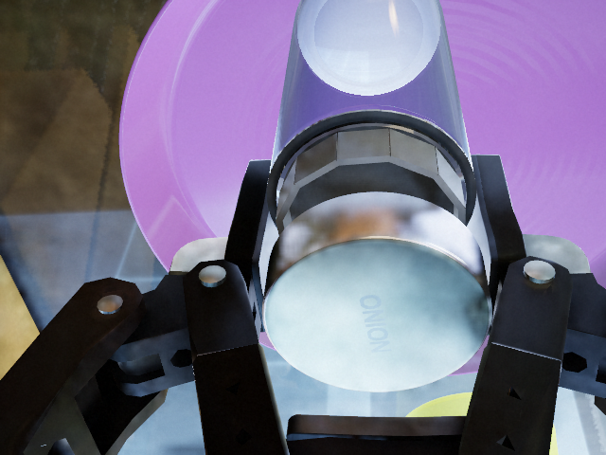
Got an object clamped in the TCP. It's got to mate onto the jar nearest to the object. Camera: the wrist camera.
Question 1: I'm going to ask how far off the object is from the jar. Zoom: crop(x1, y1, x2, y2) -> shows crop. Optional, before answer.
crop(160, 40, 520, 400)
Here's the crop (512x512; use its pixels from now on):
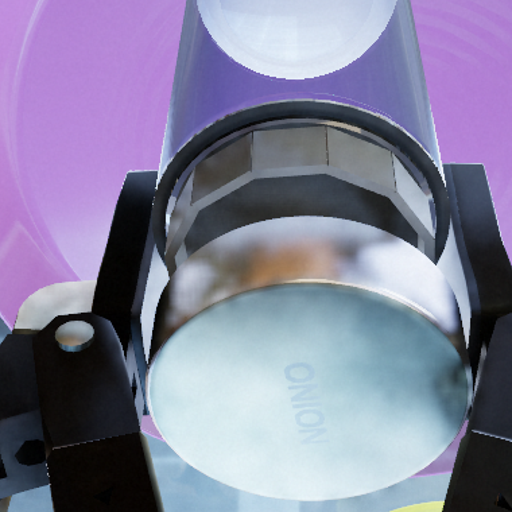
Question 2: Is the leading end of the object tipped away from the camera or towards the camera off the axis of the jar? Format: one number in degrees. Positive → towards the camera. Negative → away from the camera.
-1
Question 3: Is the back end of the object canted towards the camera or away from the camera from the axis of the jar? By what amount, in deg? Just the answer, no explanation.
1° towards
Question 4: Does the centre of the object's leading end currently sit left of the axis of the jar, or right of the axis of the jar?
right
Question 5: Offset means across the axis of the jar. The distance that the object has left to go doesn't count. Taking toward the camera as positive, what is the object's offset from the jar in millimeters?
-10 mm
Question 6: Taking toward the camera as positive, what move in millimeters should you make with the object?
10 mm
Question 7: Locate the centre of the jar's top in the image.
(299, 274)
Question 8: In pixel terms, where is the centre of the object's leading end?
(305, 337)
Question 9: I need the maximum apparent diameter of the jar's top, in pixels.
271
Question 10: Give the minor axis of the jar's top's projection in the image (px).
201
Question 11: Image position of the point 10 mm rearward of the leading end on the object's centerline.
(306, 388)
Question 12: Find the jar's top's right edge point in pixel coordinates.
(437, 272)
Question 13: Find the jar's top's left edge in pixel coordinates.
(165, 276)
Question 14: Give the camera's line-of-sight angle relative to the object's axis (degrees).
44
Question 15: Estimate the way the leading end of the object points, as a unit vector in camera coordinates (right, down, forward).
[0.06, -0.64, 0.77]
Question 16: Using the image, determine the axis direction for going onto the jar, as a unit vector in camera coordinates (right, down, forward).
[0.06, -0.66, 0.75]
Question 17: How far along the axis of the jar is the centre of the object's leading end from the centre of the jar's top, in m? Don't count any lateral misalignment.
0.003 m
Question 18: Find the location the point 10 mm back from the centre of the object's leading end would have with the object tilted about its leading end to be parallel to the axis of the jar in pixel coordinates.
(306, 389)
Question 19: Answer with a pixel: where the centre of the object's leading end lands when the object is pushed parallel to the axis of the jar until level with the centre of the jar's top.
(305, 324)
